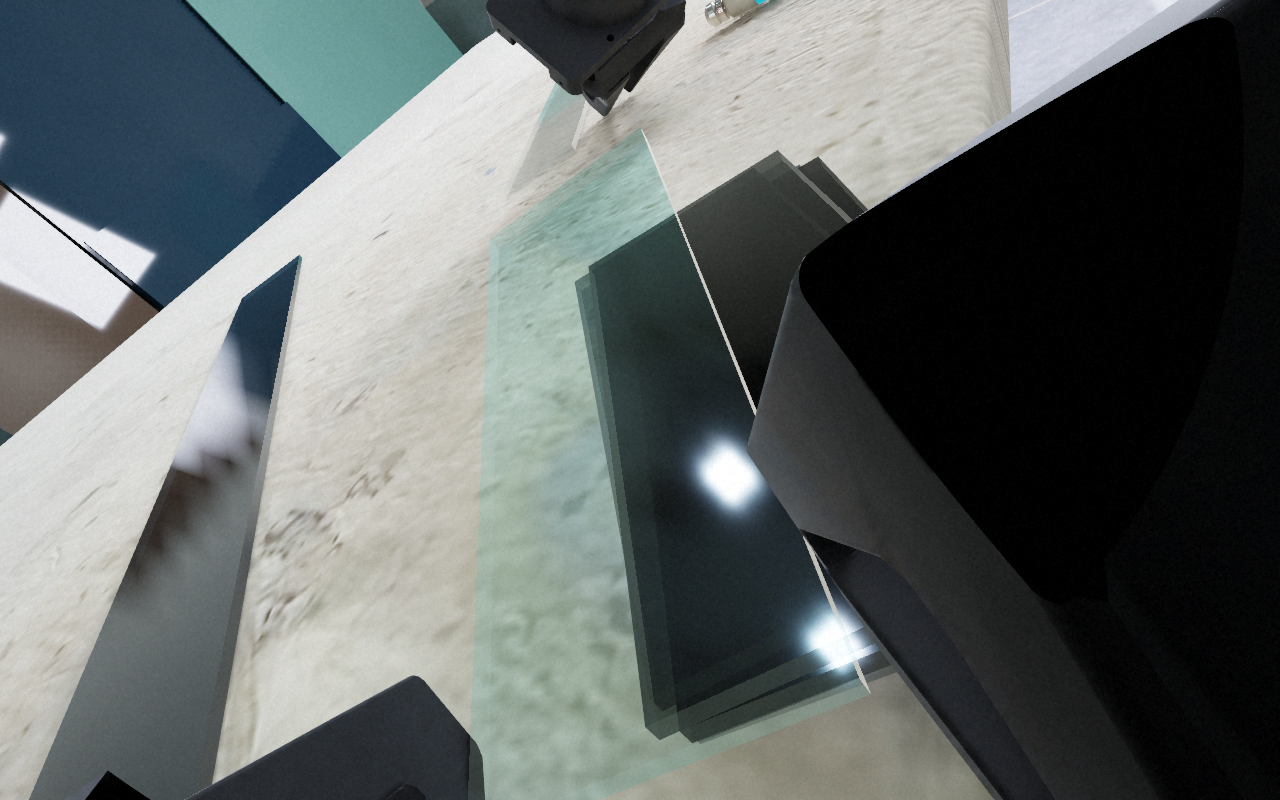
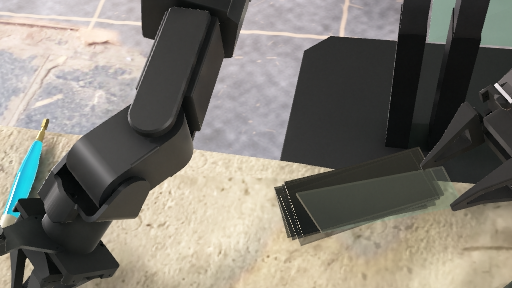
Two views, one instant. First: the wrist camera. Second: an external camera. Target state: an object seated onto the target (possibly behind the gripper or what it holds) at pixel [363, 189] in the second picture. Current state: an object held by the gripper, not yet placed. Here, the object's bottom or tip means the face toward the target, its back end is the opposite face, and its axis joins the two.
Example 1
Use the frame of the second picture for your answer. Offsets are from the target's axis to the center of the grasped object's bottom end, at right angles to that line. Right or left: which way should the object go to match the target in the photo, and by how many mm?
Left, 17 mm
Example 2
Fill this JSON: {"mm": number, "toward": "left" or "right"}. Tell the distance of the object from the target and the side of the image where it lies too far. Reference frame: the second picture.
{"mm": 17, "toward": "right"}
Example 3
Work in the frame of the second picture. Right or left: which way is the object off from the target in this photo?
It's off to the right.
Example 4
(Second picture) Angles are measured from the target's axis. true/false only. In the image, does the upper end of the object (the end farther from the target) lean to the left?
false
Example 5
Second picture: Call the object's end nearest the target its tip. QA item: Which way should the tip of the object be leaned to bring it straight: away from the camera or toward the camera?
The tip should be leaned 4° away from the camera.
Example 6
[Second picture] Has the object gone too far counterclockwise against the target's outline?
No
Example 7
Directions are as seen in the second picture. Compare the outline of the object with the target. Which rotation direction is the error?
Clockwise
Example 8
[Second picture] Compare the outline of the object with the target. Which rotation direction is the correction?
Counterclockwise
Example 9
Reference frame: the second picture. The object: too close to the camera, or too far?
Too close
